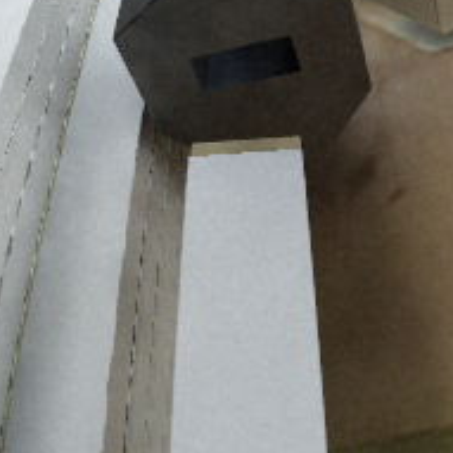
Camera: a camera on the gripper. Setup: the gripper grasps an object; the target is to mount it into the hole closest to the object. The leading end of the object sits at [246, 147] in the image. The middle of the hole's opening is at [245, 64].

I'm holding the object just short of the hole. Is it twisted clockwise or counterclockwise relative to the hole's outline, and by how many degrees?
Clockwise, 11.3 degrees.
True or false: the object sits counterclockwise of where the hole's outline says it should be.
False.
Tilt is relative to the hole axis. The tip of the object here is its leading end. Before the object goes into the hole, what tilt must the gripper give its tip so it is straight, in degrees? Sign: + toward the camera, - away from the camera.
+3.5°
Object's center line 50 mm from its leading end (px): [248, 350]
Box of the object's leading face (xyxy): [191, 135, 301, 160]
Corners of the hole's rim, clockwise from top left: [189, 59], [290, 35], [301, 70], [203, 92]
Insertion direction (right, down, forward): [-0.01, -0.76, 0.65]
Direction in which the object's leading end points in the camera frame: [-0.01, -0.72, 0.70]
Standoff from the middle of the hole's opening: 27.6 mm
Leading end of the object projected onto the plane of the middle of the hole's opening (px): [246, 65]
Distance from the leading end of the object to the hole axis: 0.2 mm
